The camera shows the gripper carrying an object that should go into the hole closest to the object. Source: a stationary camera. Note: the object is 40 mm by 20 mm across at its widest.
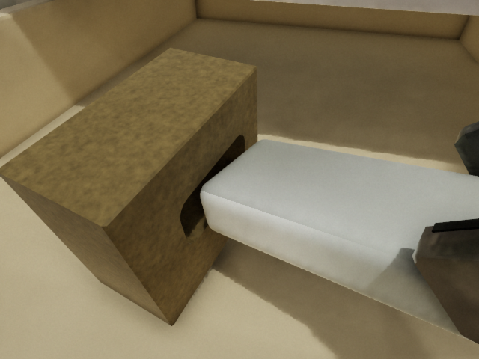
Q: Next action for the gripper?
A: Swing the object's tail end 3° down in the image and 14° away from the camera, pivoting on its leading end. Twist it 9° counterclockwise, as seen from its tail end. Shift the object 5 mm down in the image and 2 mm towards the camera. Then guide it straight in.
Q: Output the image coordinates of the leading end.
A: [233, 180]
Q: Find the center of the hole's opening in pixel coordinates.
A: [218, 187]
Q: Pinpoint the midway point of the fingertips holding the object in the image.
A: [452, 212]
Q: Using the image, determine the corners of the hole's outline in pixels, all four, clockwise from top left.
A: [244, 128], [246, 170], [190, 249], [176, 211]
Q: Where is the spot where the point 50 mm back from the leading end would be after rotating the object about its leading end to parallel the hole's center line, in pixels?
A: [371, 231]
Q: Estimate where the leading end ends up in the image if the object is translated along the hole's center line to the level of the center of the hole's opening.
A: [224, 176]
